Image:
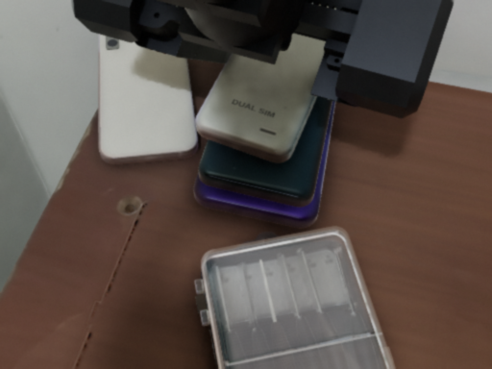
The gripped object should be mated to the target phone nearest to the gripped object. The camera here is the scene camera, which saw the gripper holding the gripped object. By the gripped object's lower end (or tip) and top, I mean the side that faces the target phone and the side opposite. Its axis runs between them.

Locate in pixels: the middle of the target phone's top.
(277, 99)
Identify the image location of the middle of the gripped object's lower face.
(277, 71)
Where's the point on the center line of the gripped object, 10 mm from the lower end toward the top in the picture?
(277, 61)
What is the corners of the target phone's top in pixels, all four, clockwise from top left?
(250, 21), (343, 38), (312, 199), (195, 174)
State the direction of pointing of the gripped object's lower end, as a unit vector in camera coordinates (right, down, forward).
[0.04, 0.50, 0.86]
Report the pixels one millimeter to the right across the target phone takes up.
1.5
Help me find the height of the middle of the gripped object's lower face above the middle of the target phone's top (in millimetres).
7.1 mm
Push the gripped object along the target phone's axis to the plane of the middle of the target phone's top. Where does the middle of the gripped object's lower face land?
(276, 79)
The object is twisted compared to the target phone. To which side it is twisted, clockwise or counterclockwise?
Clockwise
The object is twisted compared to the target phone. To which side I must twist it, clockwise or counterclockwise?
Counterclockwise
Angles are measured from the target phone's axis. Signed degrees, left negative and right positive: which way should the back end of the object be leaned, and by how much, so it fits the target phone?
+4°
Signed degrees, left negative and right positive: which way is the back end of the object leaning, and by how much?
-4°
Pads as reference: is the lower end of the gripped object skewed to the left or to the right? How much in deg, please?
0°
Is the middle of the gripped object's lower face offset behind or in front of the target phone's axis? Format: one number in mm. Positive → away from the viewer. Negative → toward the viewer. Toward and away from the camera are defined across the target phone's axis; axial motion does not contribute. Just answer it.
18.4
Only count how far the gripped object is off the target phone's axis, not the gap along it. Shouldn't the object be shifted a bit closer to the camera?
Yes
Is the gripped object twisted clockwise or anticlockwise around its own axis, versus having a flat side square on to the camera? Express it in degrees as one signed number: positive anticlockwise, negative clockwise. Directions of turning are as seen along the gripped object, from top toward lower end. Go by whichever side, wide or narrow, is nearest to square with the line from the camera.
-20
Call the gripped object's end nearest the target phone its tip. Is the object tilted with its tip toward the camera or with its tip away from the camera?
It's tilted 4° with its tip away from the camera.
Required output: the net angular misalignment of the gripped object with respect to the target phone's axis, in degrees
6°
